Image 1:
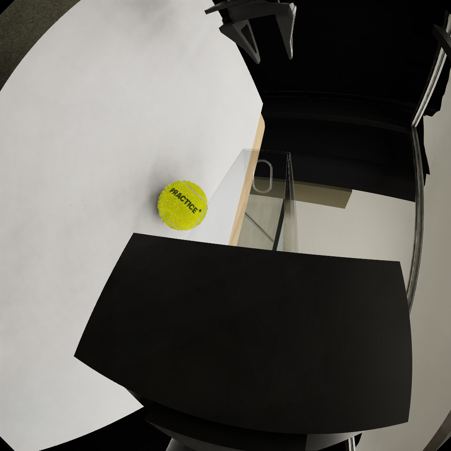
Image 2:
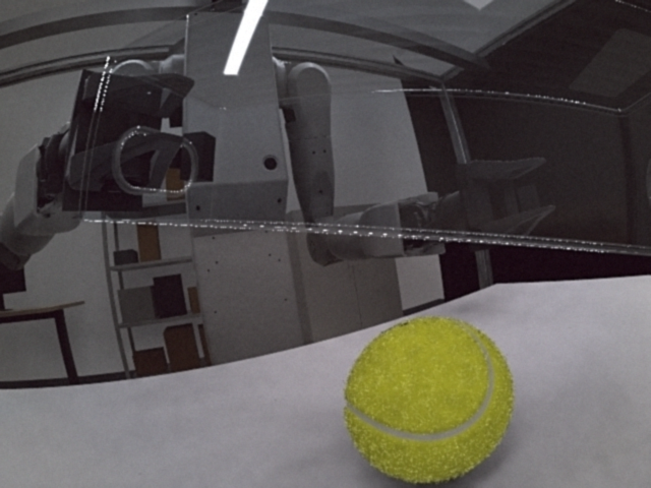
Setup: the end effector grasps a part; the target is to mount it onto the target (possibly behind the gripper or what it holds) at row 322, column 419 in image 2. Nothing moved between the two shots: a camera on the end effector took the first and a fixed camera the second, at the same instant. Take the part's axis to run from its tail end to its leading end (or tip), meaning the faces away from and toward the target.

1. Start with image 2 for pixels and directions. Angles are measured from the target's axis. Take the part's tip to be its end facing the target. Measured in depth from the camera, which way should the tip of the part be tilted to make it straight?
Toward the camera
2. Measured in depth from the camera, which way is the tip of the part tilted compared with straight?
Away from the camera
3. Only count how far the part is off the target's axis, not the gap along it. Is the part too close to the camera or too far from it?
Too close
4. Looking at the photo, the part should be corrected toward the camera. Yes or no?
No
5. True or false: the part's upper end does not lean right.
false
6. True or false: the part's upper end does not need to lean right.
true
